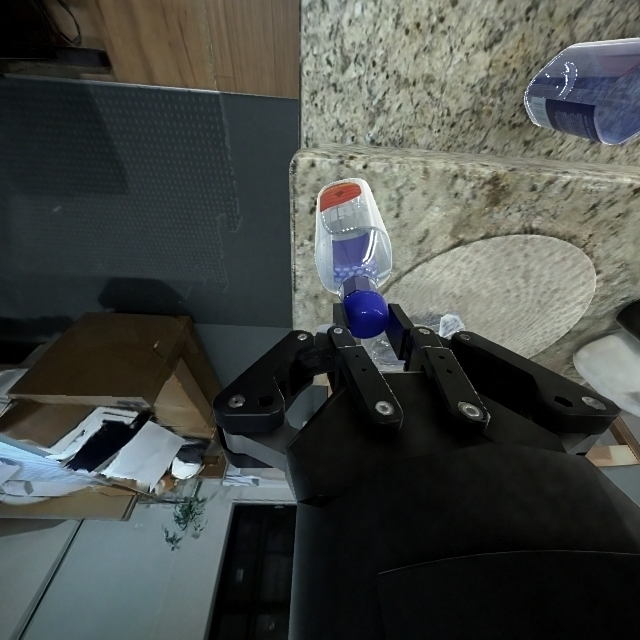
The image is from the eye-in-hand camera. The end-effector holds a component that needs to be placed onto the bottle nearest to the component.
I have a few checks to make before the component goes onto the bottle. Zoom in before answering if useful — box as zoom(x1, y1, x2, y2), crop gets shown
zoom(330, 260, 430, 360)
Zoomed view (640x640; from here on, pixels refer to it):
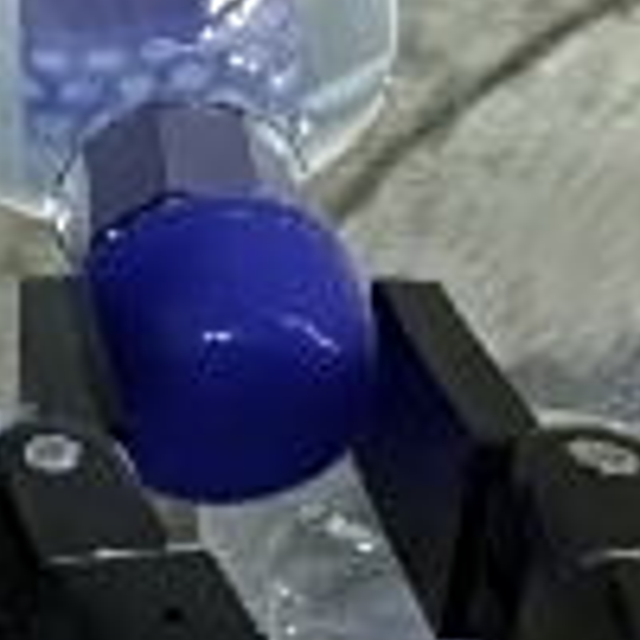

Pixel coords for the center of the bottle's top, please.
[191, 278]

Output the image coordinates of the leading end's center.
[211, 294]

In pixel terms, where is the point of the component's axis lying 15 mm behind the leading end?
[229, 391]

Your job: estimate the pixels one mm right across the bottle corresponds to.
8.9

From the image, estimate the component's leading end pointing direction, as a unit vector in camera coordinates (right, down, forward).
[-0.01, -0.72, 0.70]

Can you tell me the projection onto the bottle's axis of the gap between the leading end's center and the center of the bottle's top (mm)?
3.1

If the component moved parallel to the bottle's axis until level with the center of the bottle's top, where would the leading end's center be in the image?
[208, 276]

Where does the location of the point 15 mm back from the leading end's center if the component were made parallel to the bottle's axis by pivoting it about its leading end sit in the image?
[227, 391]

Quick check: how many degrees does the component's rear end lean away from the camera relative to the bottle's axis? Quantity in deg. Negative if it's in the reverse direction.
0

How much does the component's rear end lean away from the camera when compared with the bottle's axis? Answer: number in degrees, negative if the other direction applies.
0
